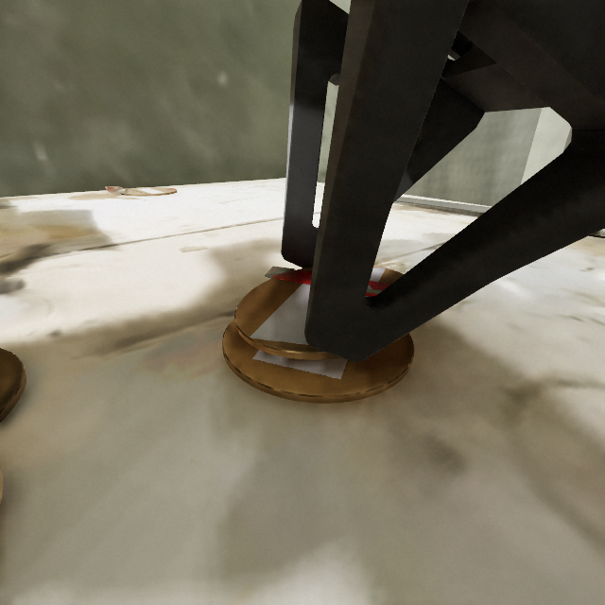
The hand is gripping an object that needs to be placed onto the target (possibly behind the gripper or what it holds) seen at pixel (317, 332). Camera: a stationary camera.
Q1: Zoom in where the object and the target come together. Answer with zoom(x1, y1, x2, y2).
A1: zoom(150, 130, 520, 500)
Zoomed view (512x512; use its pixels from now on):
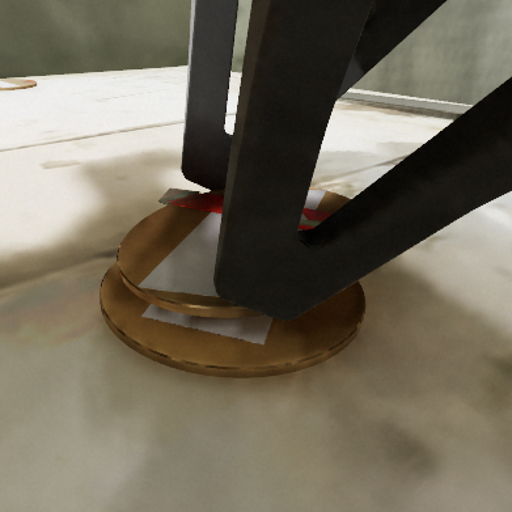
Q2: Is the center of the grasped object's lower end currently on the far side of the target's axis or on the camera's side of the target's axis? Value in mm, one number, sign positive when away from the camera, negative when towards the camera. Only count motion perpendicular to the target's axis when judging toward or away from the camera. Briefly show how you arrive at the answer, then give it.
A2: Lower end at (245, 239), target at (231, 280)
Gap along the axis ≈ 7.3 mm
Pushed straight on, it lands at (243, 269)
Its miss has a component of 11.9 px away from the camera
Scale that way ≈ 2.25 px/mm
Offset = 11.9 / 2.25 = 5.3 mm
Answer: 5.3
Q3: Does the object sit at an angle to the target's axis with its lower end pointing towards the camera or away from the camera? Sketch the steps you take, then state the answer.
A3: Lower end at (245, 239)
10 mm back along its center line: (240, 197)
If it were straight, that would be at (247, 196)
The difference has a component of 0.6 px towards the camera
At about 1.67 px/mm, that's 0.6 / 1.67 = 0.4 mm
Its upper end leans asin(0.4 / 10) = 2° that way, so its lower end points away from the camera
Answer: away
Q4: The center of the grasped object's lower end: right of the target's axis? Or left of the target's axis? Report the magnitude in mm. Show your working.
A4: Lower end at (245, 239), target at (231, 280)
Gap along the axis ≈ 7.3 mm
Pushed straight on, it lands at (243, 269)
Its miss has a component of 11.7 px right
Scale that way ≈ 4.54 px/mm
Offset = 11.7 / 4.54 = 2.6 mm
Answer: right, 2.6 mm
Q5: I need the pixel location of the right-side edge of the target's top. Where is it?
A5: (363, 287)
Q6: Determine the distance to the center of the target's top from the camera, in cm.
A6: 10.3 cm
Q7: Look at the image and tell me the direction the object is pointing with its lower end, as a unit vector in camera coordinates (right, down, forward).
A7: [0.13, 0.88, 0.45]
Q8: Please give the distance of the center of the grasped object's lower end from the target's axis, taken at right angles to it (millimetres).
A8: 5.9 mm
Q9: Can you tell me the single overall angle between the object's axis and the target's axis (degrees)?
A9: 9°
